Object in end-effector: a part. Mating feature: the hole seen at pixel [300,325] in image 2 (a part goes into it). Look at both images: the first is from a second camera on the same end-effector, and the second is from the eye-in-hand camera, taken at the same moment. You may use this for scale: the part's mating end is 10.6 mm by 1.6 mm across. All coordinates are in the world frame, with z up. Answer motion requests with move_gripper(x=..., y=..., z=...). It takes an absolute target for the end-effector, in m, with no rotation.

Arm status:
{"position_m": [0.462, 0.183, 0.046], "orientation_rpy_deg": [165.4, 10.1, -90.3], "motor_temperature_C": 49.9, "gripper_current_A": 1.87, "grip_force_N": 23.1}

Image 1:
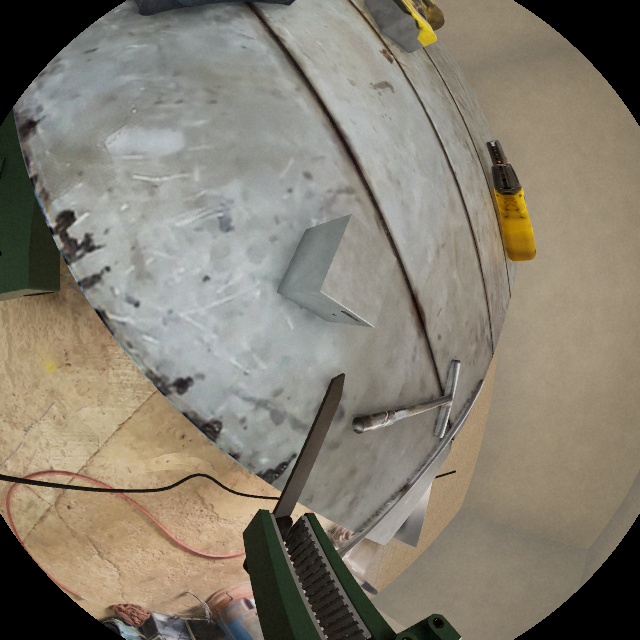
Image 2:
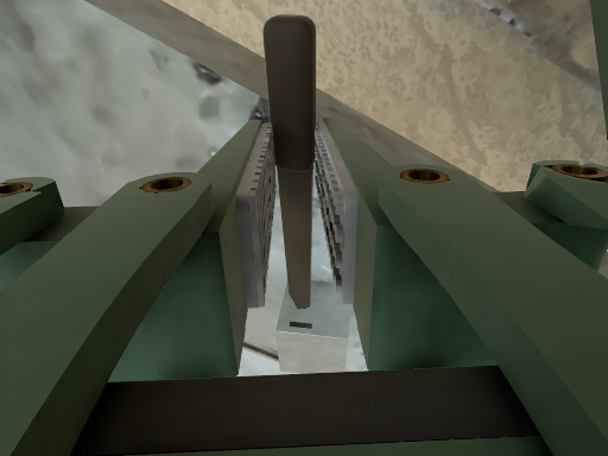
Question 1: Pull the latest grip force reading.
23.1 N
